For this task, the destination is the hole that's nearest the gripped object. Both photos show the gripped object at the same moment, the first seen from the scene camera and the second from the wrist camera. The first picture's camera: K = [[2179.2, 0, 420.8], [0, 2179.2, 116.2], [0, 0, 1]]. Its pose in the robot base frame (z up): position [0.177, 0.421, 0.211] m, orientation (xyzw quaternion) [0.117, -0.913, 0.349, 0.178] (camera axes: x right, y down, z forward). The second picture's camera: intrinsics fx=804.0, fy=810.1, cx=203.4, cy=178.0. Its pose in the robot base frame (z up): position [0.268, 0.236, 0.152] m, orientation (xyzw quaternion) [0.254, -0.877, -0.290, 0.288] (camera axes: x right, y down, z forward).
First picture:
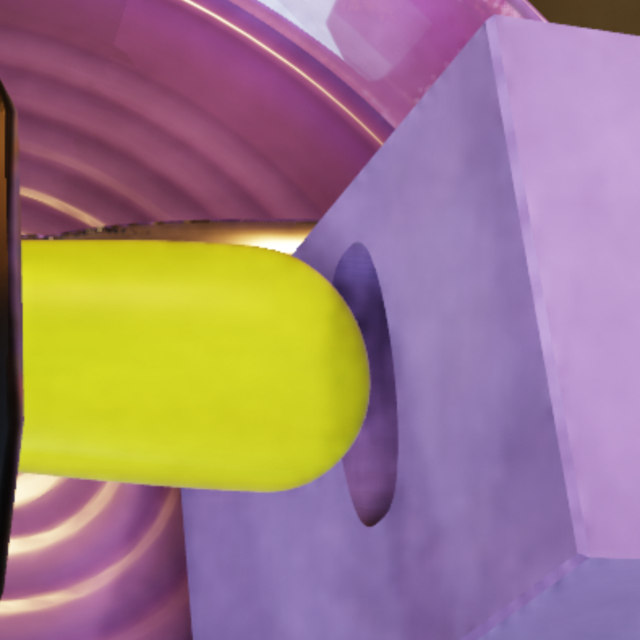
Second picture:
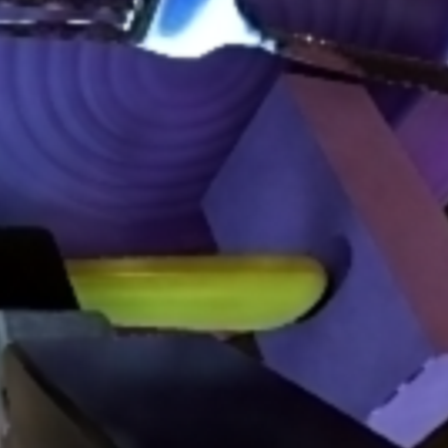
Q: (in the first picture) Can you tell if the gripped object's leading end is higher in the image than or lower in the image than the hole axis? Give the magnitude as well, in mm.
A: Higher, 0.9 mm
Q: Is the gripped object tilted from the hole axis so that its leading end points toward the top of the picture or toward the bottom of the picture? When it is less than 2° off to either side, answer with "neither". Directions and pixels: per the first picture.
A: neither
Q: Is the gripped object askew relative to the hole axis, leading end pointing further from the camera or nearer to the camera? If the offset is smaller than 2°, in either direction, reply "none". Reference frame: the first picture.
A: none
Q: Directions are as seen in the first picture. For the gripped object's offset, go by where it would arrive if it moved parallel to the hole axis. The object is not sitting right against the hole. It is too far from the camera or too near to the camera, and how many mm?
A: Too near to the camera, by 3.6 mm.
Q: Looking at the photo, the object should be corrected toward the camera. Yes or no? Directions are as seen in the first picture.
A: No
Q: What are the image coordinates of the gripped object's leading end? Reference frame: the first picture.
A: (366, 371)
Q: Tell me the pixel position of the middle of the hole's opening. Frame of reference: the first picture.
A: (362, 381)
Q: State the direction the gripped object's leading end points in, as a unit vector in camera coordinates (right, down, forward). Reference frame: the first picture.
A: [0.91, 0.10, 0.41]
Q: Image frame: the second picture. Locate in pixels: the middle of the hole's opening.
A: (316, 278)
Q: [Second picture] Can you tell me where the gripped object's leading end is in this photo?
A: (316, 293)
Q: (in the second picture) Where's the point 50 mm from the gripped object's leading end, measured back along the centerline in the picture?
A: (112, 290)
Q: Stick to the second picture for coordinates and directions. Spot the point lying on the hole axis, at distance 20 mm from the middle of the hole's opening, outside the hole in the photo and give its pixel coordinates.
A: (244, 278)
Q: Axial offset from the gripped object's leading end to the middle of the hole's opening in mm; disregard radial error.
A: 1.4 mm
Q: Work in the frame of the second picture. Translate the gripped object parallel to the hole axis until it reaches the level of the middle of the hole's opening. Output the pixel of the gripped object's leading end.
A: (321, 293)
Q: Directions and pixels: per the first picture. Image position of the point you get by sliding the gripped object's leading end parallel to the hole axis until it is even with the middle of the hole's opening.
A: (379, 371)
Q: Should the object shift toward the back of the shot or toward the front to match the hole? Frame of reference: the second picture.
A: Toward the back
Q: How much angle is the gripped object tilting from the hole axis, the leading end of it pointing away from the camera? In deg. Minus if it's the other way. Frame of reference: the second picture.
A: -1
